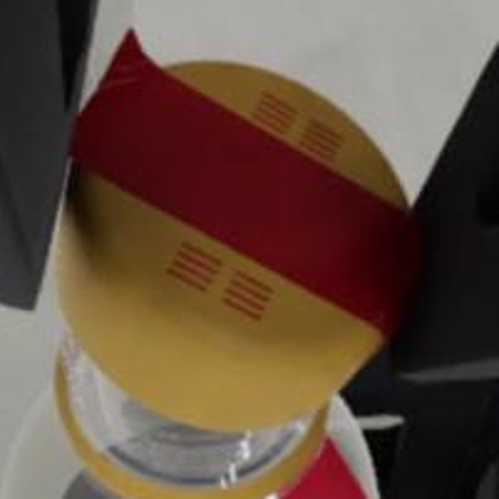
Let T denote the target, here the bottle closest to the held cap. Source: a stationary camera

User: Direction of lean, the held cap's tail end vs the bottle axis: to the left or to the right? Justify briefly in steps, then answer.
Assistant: Bottom at (220,283)
10 mm back along its center line: (251,221)
If it were straight, that would be at (225,212)
The difference has a component of 26.6 px to the right
At about 12.23 px/mm, that's 26.6 / 12.23 = 2.2 mm
Its tail end leans asin(2.2 / 10) = 13° that way, so its bottom points to the left
So: Right
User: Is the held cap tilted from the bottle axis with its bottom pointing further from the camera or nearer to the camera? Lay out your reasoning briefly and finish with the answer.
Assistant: Bottom at (220,283)
10 mm back along its center line: (251,221)
If it were straight, that would be at (225,212)
The difference has a component of 4.1 px nearer to the camera
At about 9.83 px/mm, that's 4.1 / 9.83 = 0.4 mm
Its tail end leans asin(0.4 / 10) = 2° that way, so its bottom points further from the camera
So: Further
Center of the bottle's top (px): (196,315)
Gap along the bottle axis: 5.5 mm
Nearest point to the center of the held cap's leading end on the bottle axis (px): (197,283)
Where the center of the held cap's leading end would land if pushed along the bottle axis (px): (218,316)
